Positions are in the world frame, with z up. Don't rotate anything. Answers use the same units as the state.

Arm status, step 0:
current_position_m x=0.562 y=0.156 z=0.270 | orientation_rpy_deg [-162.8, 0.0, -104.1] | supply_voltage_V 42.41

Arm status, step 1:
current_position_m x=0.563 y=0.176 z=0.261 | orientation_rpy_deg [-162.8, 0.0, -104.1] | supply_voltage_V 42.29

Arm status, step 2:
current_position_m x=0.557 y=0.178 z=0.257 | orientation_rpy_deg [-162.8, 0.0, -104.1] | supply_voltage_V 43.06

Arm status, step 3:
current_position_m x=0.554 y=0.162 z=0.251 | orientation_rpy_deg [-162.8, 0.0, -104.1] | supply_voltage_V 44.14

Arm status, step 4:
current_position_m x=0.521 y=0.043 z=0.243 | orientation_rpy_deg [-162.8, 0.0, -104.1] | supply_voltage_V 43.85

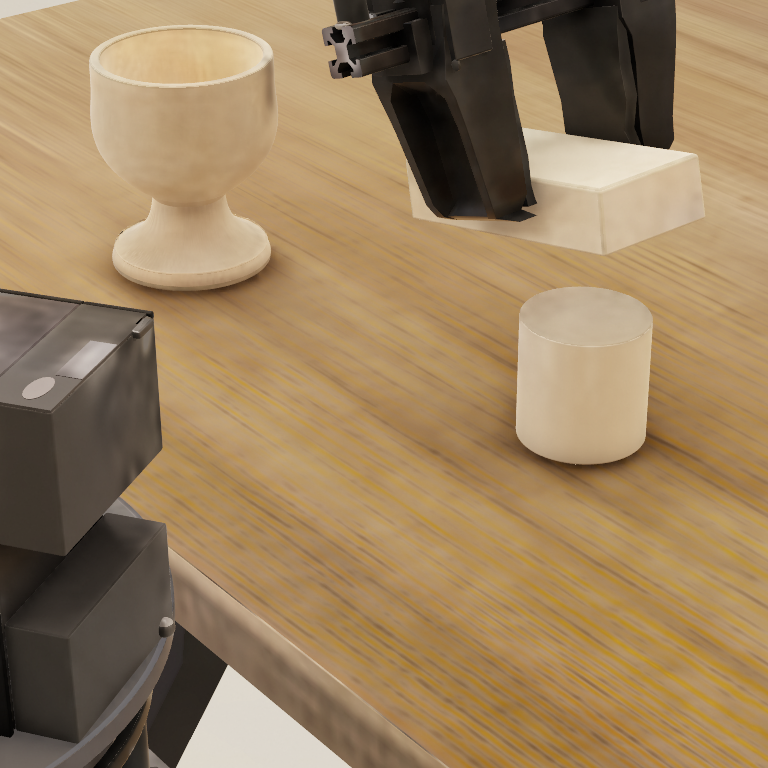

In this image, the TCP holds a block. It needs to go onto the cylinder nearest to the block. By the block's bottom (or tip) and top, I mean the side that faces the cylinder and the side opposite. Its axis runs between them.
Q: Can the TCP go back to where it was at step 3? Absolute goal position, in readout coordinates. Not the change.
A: x=0.554 y=0.162 z=0.251
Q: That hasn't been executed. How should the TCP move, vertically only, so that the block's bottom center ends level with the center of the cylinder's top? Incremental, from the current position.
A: x=0.000 y=0.000 z=-0.020
